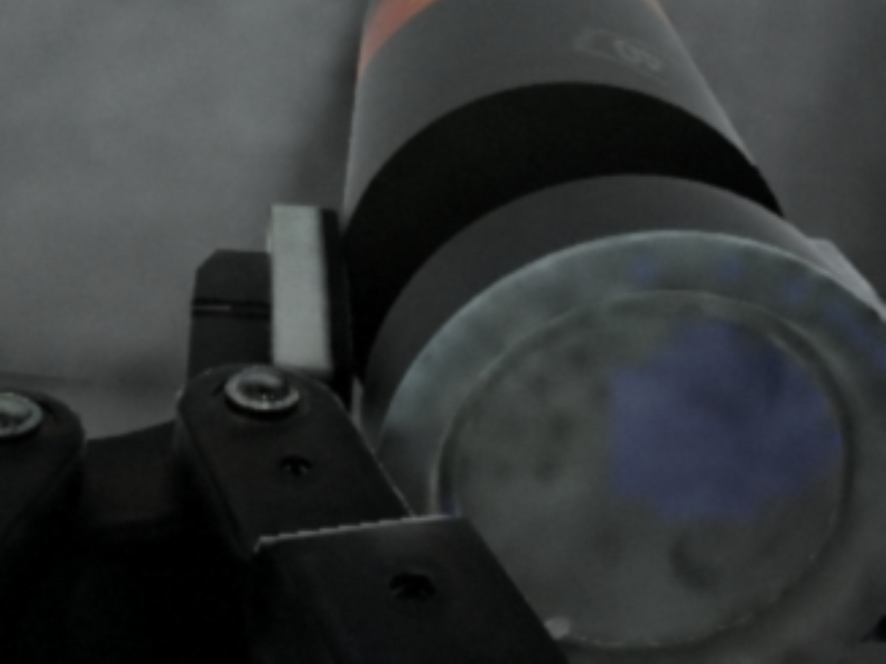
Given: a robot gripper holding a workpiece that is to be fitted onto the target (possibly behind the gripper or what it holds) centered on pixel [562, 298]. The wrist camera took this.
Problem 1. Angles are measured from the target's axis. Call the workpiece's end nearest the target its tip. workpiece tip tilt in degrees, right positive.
-5.7
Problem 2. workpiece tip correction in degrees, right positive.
5.7
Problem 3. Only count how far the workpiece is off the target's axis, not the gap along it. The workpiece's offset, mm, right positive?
2.3 mm
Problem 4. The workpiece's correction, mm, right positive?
-2.3 mm
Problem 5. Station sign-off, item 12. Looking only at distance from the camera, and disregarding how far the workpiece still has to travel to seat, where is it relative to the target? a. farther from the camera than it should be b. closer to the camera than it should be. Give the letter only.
a
